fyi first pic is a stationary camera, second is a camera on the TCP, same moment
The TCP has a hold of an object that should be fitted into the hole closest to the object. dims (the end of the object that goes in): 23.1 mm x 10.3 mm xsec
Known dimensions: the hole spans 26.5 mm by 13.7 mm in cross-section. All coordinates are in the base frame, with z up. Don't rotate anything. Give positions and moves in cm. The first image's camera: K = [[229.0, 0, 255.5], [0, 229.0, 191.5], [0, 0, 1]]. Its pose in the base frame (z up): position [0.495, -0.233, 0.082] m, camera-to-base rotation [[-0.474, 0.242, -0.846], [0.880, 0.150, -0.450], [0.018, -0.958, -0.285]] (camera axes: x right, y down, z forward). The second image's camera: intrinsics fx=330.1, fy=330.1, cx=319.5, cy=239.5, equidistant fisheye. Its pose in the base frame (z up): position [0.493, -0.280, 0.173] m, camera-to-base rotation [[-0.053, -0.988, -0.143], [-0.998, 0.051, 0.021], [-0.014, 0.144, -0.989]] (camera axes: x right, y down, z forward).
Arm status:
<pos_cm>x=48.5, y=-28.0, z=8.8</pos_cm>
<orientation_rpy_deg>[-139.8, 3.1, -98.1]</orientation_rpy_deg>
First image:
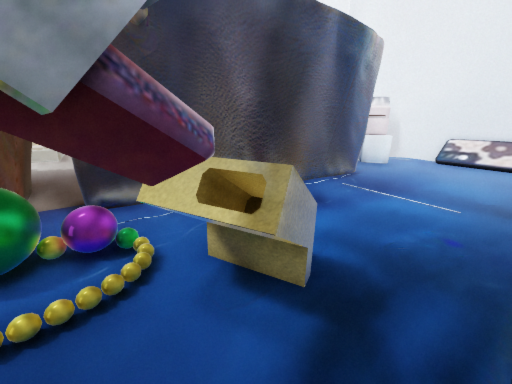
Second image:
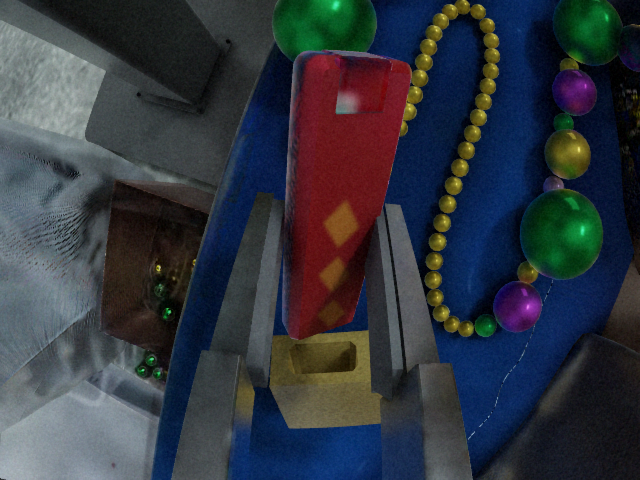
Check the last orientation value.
[-139.8, 3.1, -98.1]
